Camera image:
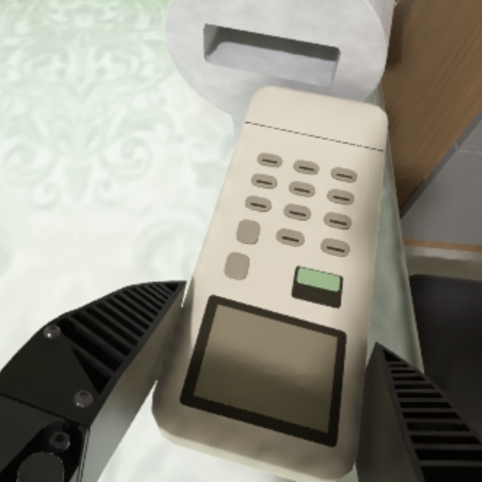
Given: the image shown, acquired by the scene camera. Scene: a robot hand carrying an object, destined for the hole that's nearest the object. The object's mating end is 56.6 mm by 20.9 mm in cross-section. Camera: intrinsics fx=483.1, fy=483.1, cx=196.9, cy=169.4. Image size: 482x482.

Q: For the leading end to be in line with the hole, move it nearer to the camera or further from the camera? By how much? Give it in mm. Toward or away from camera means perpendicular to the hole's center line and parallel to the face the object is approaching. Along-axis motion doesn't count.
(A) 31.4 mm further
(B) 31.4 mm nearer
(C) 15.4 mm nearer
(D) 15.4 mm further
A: C
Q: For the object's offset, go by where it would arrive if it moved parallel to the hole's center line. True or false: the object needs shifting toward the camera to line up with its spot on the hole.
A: True
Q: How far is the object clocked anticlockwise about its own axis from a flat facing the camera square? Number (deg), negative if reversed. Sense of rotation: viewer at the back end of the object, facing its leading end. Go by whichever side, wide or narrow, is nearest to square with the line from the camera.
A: -1
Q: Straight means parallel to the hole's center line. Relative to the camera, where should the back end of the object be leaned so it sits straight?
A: Away from the camera
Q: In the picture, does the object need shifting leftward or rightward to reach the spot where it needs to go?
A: It needs shifting leftward.
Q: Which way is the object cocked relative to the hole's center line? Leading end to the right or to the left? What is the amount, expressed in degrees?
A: Left, 1°
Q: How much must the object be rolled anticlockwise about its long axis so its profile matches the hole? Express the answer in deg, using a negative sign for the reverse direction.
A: -1
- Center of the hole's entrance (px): (268, 56)
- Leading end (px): (317, 108)
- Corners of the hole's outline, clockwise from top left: (203, 23), (342, 48), (331, 87), (204, 62)
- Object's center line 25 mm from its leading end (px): (308, 150)
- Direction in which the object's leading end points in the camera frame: [0.29, -0.75, 0.59]
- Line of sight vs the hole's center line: 43°
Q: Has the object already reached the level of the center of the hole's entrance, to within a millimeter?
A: No
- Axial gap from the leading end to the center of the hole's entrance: 8.5 mm
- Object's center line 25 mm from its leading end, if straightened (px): (307, 152)
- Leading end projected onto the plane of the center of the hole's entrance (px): (320, 95)
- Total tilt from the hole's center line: 5°
